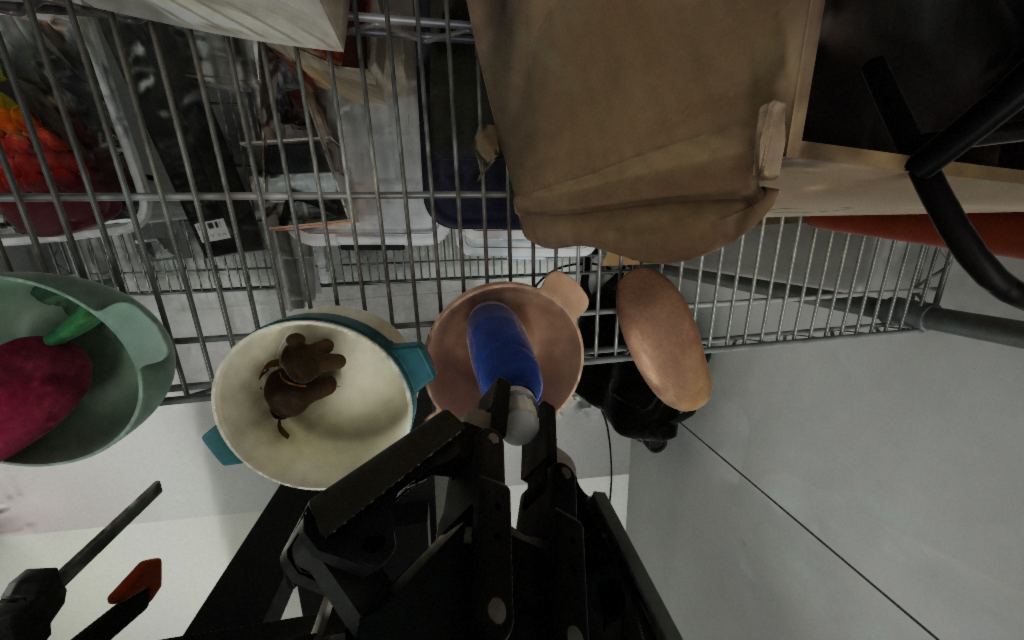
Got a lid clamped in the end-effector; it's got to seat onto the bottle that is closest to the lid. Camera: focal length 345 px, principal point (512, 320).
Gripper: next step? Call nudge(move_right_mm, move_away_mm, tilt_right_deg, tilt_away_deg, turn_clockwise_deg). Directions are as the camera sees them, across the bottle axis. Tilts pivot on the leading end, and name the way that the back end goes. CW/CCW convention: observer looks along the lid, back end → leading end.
nudge(3.9, 0.4, 2, 6, 0)
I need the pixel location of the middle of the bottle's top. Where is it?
(519, 400)
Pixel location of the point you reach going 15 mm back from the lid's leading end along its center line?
(517, 418)
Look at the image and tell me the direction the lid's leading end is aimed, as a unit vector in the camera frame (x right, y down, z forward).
[-0.11, -0.17, 0.98]
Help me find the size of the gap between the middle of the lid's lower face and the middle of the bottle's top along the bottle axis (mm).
4.5
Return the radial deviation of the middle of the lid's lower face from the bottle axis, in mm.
3.9
